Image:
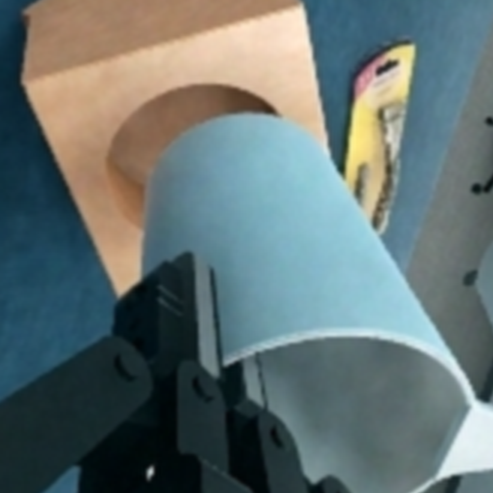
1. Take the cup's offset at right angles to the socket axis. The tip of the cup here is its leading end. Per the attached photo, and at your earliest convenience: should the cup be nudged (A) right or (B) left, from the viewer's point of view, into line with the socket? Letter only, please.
B
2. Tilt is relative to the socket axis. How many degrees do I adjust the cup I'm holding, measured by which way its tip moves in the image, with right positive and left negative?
-2°
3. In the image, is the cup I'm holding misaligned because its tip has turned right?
Yes
